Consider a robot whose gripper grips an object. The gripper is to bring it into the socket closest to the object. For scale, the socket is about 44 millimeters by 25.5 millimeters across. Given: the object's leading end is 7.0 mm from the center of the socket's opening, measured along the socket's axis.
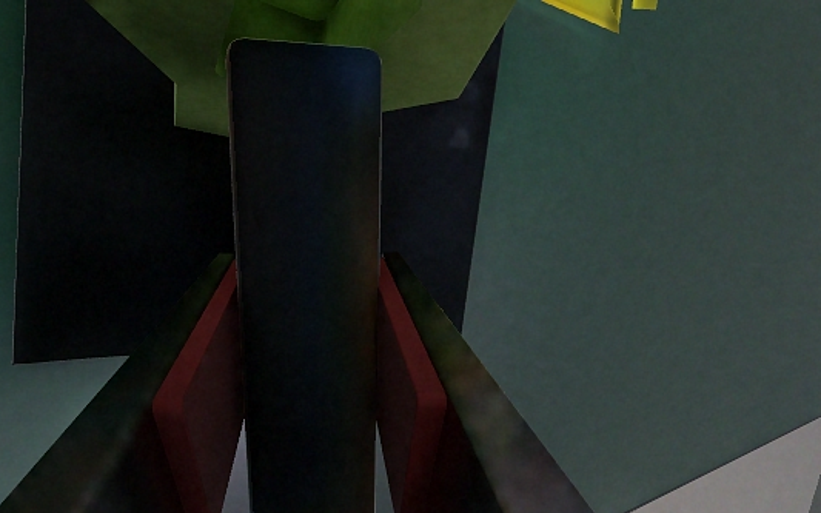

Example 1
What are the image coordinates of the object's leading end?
(296, 95)
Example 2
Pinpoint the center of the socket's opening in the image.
(298, 45)
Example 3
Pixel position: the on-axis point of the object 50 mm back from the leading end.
(302, 335)
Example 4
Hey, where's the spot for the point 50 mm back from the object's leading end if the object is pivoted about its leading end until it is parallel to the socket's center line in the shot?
(282, 336)
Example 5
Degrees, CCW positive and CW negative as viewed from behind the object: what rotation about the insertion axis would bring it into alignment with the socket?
-15°
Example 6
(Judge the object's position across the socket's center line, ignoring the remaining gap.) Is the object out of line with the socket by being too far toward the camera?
No
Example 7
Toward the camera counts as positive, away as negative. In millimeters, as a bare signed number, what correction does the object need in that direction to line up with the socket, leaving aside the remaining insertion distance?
4.1
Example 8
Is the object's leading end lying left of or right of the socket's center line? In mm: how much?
right, 0.2 mm
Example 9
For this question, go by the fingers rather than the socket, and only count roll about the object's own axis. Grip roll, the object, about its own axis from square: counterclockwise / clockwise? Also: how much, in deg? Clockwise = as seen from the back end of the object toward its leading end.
clockwise, 8°
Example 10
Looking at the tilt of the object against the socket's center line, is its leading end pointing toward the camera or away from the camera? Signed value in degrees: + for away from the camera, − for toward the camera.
-1
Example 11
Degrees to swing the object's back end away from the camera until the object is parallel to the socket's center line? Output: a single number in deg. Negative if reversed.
-1
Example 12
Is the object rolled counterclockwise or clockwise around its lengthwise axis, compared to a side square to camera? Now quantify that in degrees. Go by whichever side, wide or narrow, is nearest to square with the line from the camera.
clockwise, 5°
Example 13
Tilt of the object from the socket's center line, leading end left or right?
left
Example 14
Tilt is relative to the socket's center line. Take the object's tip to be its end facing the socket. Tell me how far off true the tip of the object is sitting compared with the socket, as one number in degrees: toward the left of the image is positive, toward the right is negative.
5°
